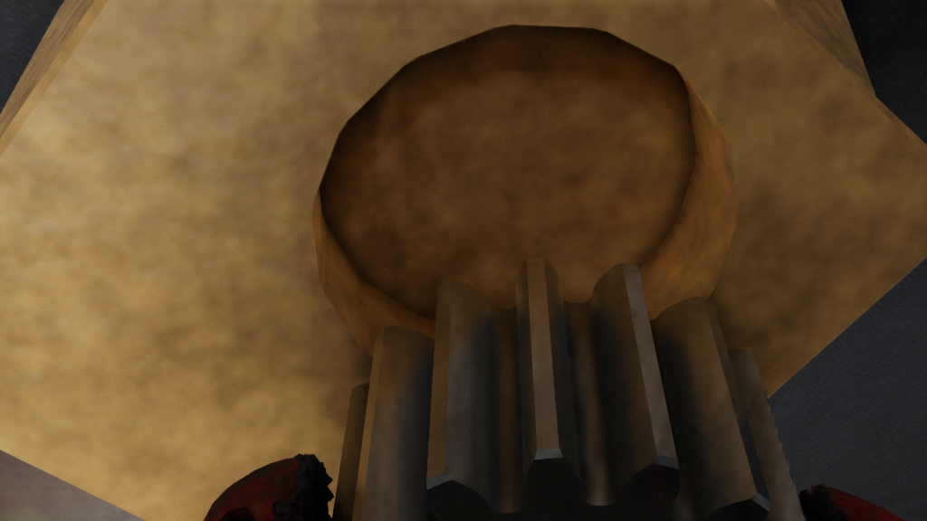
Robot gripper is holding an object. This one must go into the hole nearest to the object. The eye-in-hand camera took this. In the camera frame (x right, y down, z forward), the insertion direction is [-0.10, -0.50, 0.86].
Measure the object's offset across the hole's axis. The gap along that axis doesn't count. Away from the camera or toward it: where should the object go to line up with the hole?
Toward it

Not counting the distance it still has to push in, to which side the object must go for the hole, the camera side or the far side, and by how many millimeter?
To the camera side, 17.7 mm.

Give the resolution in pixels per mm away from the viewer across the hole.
8.5

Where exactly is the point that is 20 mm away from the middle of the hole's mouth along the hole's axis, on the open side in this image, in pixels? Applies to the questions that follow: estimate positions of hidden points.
(563, 342)

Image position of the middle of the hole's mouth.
(528, 232)

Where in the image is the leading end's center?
(554, 421)

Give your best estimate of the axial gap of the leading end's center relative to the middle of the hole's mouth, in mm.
8.7 mm

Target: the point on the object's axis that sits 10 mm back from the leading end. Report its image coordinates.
(560, 494)

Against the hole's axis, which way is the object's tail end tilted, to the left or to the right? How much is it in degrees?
Left, 8 deg

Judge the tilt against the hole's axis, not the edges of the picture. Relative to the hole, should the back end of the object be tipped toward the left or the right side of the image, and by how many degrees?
Toward the right side, 8 degrees

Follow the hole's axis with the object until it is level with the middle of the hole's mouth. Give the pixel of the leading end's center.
(540, 372)

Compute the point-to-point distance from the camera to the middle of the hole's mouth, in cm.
11.0 cm
